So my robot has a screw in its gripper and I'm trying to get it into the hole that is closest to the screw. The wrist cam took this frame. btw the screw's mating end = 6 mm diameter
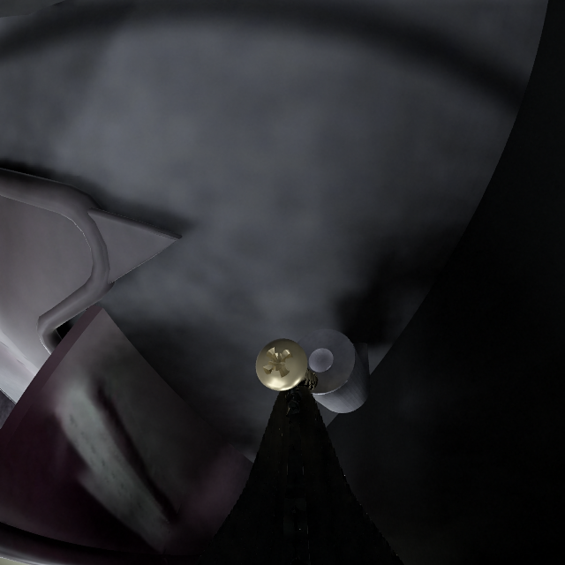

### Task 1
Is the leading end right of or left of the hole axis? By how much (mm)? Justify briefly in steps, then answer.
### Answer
Leading end at (308, 380), hole at (320, 360)
Gap along the axis ≈ 2.2 mm
Pushed straight in, it lands at (310, 382)
Its miss has a component of 11.4 px left
Scale that way ≈ 3.1 px/mm
Offset = 11.4 / 3.1 = 3.7 mm
=> 3.7 mm left
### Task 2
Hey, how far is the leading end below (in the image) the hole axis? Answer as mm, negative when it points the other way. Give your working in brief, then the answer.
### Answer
Leading end at (308, 380), hole at (320, 360)
Gap along the axis ≈ 2.2 mm
Pushed straight in, it lands at (310, 382)
Its miss has a component of 21.0 px down in the image
Scale that way ≈ 2.98 px/mm
Offset = 21.0 / 2.98 = 7.0 mm
=> 7.0
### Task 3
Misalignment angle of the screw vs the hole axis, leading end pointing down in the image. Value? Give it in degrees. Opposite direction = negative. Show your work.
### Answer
Leading end at (308, 380)
20 mm back along its center line: (287, 368)
If it were straight, that would be at (282, 358)
The difference has a component of 10.8 px down in the image
At about 3.8 px/mm, that's 10.8 / 3.8 = 2.8 mm
Its tail end leans asin(2.8 / 20) = 8° that way, so its leading end points up in the image
=> -8
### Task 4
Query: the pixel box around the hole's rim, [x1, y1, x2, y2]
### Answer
[308, 348, 333, 372]
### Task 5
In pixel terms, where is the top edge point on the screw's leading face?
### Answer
(307, 371)
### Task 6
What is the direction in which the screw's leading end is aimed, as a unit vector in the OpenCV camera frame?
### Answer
[0.33, 0.45, 0.83]
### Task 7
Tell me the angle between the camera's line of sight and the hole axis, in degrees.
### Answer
26
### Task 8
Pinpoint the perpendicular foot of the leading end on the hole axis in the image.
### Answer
(318, 357)
